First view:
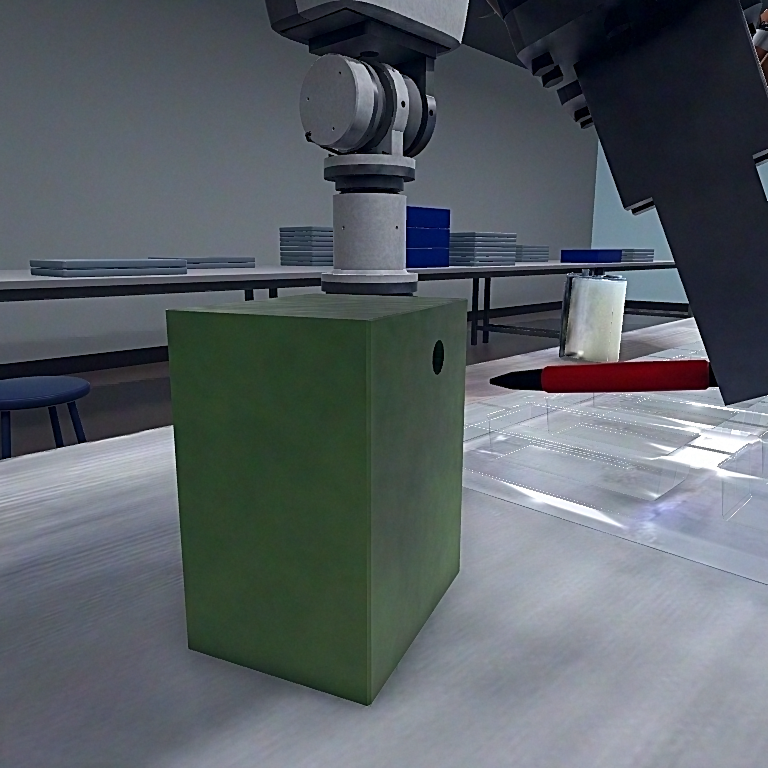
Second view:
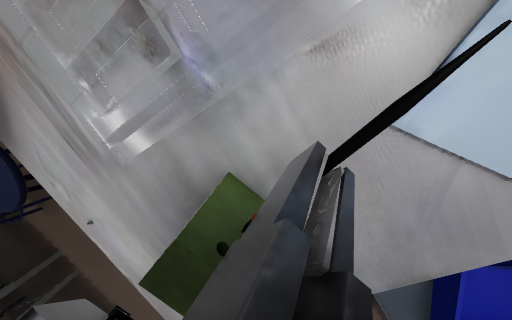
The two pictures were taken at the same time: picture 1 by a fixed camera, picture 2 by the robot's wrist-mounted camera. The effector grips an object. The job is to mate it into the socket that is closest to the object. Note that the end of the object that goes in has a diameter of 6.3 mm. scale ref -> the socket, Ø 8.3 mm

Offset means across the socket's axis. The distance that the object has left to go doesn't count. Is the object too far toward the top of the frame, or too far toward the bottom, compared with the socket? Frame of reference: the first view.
Too far toward the bottom
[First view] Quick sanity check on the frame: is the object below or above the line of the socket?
Below
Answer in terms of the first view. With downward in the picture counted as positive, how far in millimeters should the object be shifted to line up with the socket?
-5 mm
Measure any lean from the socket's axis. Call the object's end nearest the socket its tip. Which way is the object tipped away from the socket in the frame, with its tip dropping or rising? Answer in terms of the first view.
dropping
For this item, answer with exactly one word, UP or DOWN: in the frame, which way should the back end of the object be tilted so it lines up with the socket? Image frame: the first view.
DOWN
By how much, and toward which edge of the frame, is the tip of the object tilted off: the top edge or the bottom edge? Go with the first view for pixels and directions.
6° toward the bottom edge
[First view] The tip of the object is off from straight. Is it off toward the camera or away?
away
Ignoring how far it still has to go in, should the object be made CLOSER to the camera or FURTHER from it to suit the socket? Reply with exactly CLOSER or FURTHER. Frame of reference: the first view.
FURTHER
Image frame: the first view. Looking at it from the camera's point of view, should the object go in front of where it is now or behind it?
behind
